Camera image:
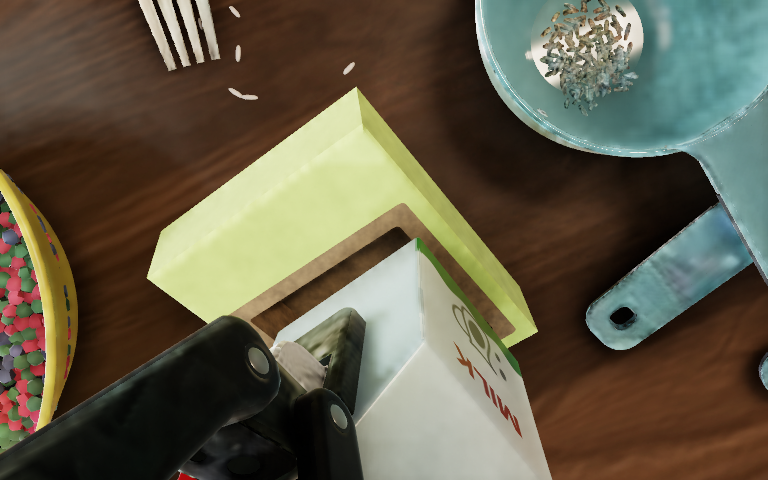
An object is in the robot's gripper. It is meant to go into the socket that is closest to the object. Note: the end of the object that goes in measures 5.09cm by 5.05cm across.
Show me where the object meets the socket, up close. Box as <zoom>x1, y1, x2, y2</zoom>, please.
<zoom>160, 40, 600, 480</zoom>
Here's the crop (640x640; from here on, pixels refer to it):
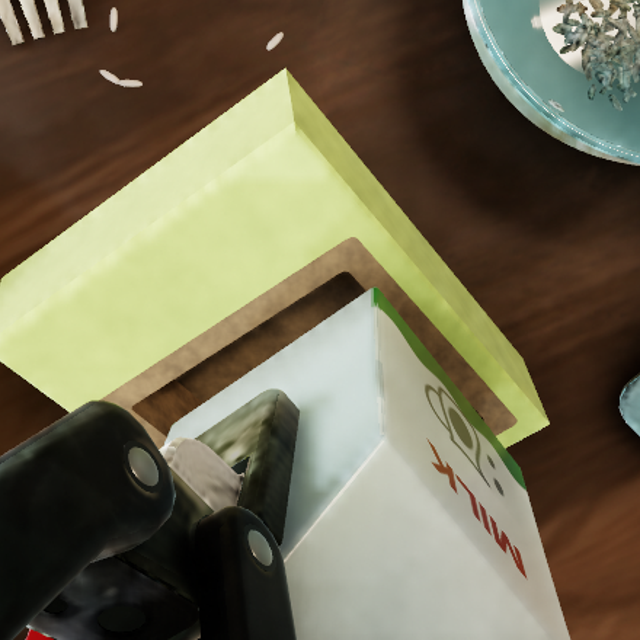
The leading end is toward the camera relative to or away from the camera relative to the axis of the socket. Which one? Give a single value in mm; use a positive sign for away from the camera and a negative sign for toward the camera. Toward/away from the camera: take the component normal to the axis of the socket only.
0
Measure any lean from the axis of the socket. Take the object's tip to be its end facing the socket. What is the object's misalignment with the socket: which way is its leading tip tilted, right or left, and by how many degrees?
Right, 5 degrees
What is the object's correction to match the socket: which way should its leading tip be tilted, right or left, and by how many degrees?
Left, 5 degrees
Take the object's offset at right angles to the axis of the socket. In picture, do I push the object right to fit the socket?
No
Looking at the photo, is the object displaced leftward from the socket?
No
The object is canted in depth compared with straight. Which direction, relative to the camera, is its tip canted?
Away from the camera
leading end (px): [347, 446]
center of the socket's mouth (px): [314, 415]
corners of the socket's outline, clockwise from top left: [129, 408], [346, 267], [487, 422], [289, 532]
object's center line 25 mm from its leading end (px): [347, 522]
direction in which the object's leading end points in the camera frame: [0.02, -0.37, 0.93]
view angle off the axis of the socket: 45 degrees
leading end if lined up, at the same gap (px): [319, 451]
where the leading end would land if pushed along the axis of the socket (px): [341, 410]
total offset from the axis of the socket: 6 mm
